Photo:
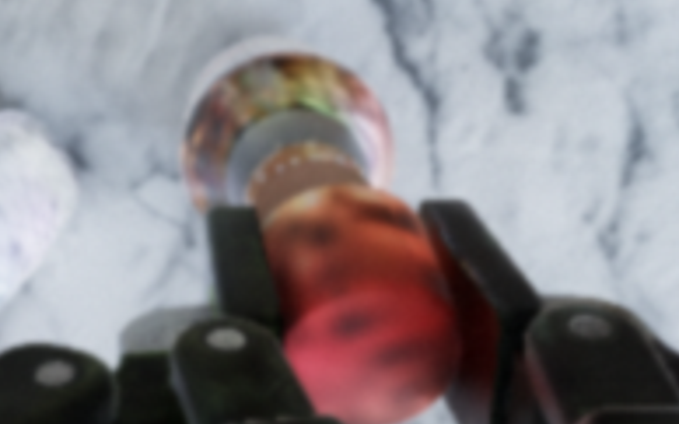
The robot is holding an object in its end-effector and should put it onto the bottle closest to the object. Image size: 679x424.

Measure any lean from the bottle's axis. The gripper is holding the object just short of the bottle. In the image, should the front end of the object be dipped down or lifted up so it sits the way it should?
down
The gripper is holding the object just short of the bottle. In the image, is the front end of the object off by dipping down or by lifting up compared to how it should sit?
up
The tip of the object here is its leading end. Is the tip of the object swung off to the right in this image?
No.
